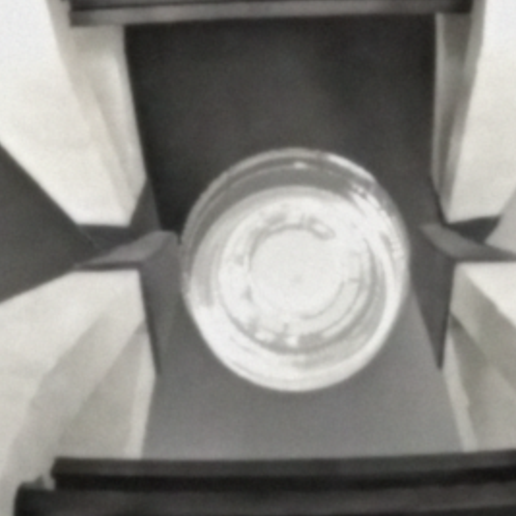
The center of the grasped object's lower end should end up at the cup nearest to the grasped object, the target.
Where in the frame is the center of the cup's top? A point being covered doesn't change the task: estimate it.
(294, 292)
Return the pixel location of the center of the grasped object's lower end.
(295, 267)
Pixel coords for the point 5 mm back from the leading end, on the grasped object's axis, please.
(295, 274)
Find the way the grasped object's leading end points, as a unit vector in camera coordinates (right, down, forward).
[-0.04, -0.17, 0.99]
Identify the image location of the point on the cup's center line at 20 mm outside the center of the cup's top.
(293, 314)
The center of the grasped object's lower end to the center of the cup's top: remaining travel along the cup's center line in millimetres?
Unclear from nearly end-on: roughly 0 to 11 mm. A side view would settle it.
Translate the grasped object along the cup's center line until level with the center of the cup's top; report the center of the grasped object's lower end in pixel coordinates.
(295, 264)
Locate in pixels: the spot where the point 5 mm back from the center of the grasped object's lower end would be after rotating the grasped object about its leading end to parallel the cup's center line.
(294, 272)
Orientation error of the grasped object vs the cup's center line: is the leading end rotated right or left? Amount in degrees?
1° left
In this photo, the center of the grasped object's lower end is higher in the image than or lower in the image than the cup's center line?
higher
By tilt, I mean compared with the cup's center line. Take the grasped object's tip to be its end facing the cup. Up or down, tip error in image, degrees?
Up 4°
